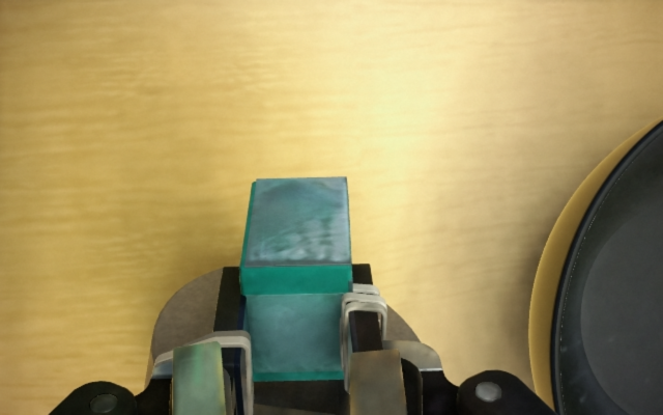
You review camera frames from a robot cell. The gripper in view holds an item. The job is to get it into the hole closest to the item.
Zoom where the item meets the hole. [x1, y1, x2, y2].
[110, 85, 440, 415]
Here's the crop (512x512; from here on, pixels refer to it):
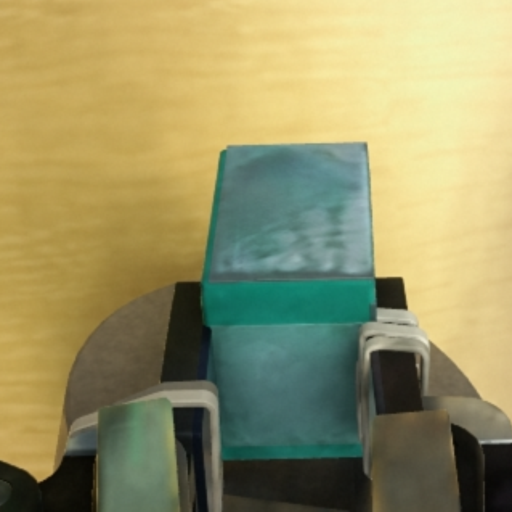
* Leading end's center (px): (301, 381)
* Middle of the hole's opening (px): (291, 412)
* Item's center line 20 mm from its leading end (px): (296, 291)
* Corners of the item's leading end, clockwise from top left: (235, 313), (372, 309), (378, 460), (219, 464)
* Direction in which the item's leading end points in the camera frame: [0.03, 0.84, 0.54]
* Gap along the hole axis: 7.7 mm
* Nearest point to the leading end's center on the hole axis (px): (300, 381)
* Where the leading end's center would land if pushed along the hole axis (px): (292, 412)
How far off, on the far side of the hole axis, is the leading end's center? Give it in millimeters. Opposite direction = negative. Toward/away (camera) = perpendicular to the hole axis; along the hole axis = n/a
0.1
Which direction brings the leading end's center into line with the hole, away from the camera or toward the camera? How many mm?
Toward, 0.1 mm
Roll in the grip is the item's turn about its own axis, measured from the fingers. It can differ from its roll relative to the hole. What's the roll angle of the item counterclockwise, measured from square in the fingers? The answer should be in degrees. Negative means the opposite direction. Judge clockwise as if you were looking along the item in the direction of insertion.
-1
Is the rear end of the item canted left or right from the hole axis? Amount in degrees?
Left, 15 deg
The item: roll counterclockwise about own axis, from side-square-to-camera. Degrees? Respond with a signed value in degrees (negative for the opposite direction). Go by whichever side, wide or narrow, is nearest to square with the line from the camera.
-3
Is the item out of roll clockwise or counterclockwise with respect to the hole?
Clockwise
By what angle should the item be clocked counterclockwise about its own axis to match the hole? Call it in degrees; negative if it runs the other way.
2
